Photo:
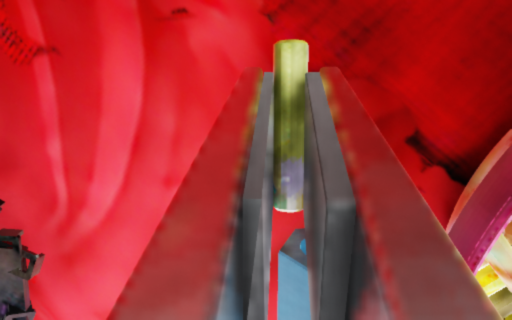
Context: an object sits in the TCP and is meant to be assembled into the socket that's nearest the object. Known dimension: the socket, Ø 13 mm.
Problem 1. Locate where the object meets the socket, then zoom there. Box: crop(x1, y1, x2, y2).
crop(110, 50, 380, 320)
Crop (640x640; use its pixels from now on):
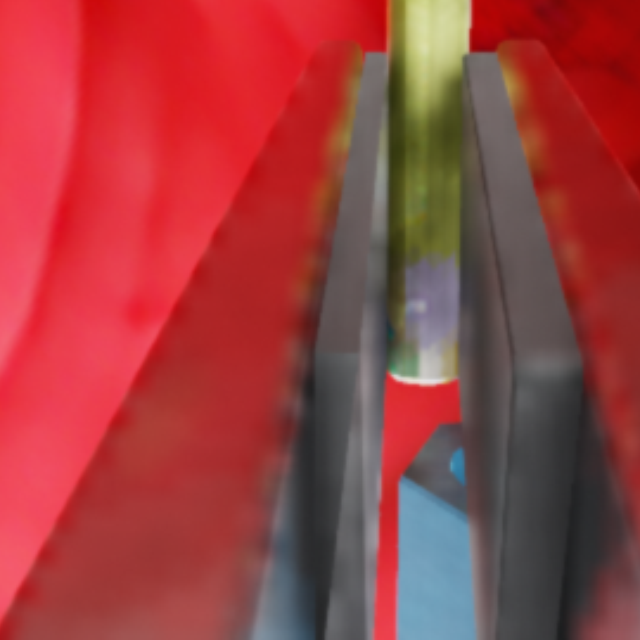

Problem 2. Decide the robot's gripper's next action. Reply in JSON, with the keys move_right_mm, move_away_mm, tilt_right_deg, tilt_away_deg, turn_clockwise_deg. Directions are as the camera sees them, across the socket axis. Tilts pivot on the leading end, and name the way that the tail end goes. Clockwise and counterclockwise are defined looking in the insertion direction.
{"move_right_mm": 9.3, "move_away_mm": -6.5, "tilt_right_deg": 1, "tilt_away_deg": -9, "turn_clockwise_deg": 0}

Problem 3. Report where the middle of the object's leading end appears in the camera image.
[425, 376]

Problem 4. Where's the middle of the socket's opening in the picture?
[522, 467]

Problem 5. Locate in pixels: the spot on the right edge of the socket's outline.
[596, 472]

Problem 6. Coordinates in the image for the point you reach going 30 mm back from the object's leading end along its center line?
[428, 58]

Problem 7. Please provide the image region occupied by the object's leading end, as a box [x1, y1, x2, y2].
[386, 367, 463, 386]

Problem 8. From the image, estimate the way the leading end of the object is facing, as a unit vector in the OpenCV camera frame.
[0.00, 0.99, 0.13]

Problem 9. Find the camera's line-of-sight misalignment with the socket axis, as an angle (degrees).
62°

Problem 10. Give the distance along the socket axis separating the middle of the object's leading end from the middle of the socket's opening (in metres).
0.0055 m

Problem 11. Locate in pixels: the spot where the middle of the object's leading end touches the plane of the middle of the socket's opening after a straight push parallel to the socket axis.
[423, 428]
